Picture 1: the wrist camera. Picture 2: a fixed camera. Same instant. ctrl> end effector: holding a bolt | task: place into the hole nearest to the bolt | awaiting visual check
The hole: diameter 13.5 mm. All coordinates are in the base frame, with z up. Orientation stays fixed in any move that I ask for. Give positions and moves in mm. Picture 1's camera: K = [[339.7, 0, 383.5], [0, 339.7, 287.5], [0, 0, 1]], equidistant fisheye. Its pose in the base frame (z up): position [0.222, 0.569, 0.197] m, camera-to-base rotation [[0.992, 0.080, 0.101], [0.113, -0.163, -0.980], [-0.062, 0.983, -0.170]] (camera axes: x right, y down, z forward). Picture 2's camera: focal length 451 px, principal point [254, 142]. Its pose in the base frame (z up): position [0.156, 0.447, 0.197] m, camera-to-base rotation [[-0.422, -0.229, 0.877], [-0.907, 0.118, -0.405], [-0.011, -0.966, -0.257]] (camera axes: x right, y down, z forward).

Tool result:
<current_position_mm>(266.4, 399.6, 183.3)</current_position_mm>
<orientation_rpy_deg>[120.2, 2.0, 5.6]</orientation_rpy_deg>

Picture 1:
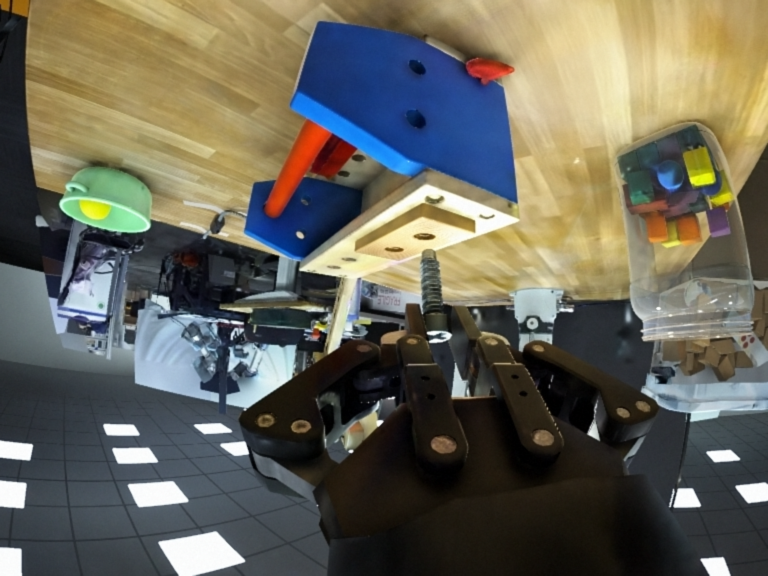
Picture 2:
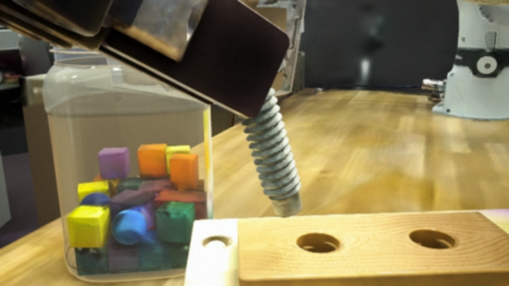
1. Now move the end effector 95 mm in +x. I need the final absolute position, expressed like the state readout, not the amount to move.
(361.4, 399.6, 183.3)
